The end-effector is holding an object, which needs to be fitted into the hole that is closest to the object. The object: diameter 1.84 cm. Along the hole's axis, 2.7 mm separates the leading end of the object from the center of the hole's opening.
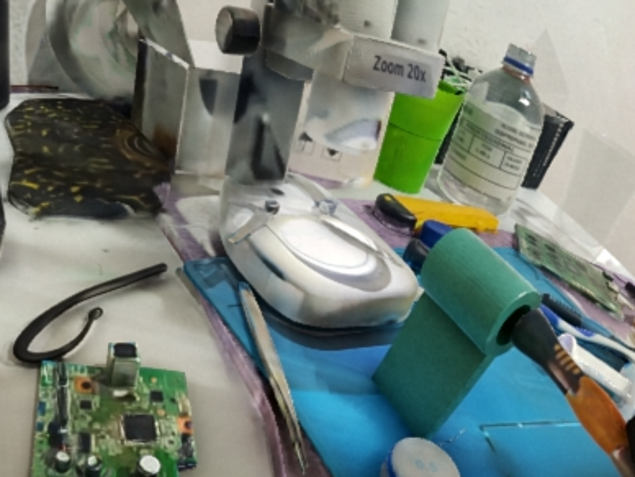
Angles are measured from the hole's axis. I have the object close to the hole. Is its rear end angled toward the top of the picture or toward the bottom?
Bottom
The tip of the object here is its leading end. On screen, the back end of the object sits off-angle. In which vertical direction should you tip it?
Up
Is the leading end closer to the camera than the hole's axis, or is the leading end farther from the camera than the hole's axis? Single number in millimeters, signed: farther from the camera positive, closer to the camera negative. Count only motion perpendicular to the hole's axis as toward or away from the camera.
-1.6
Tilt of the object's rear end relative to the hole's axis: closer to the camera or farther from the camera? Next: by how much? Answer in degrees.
1° farther
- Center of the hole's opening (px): [513, 325]
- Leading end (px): [522, 323]
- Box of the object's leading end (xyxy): [508, 306, 536, 338]
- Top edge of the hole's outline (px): [530, 306]
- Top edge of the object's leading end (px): [535, 308]
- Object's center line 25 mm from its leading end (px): [562, 369]
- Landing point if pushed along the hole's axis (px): [517, 318]
